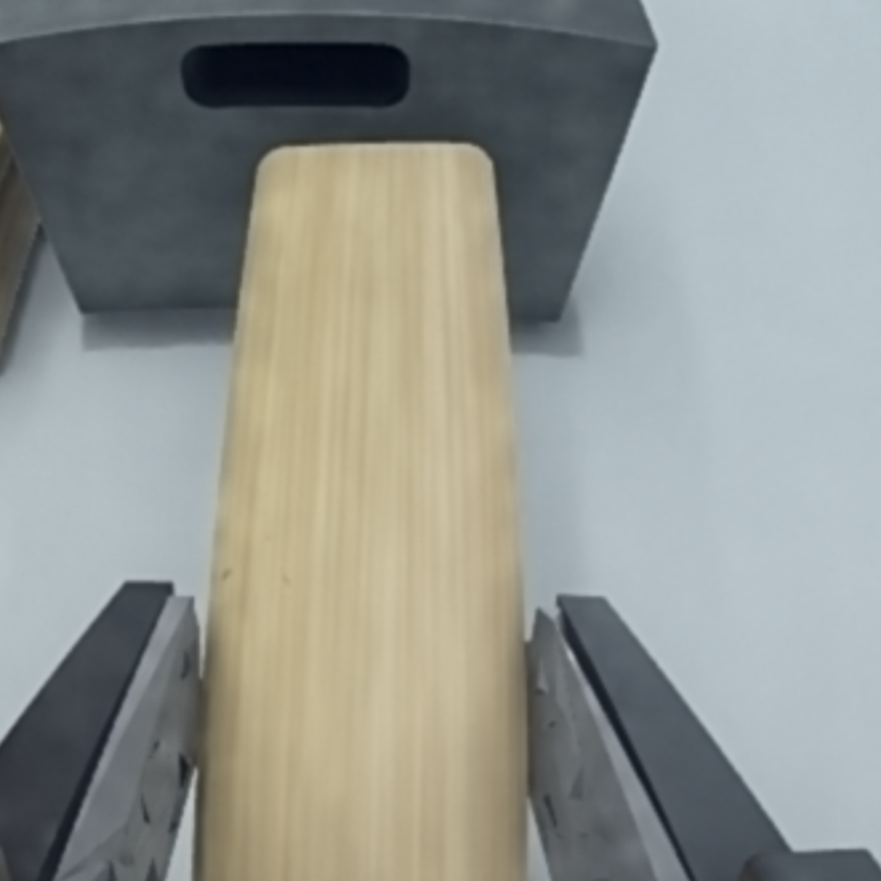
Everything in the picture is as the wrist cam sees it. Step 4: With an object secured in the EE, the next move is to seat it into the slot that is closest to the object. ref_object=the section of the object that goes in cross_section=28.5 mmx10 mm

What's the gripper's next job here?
Turn the object 4.4° clockwise, as seen from its rear end. Shift the object 11.1 mm left and 4.1 mm towards the camera. Then guide it straight in.
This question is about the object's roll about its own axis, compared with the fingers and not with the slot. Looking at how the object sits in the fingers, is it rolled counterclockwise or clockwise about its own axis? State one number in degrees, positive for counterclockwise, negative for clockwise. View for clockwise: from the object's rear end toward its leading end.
4.9
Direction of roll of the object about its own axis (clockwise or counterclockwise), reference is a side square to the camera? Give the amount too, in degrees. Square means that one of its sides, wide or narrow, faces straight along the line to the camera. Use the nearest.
3.4° counterclockwise
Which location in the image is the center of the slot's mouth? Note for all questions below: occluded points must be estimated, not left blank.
x=294, y=75
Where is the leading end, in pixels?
x=375, y=167
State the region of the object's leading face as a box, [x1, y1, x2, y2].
[260, 138, 490, 197]
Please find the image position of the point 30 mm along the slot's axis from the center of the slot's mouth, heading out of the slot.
x=274, y=228
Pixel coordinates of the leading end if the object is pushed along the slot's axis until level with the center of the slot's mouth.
x=377, y=103
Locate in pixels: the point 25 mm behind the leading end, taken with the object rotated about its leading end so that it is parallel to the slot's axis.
x=371, y=318
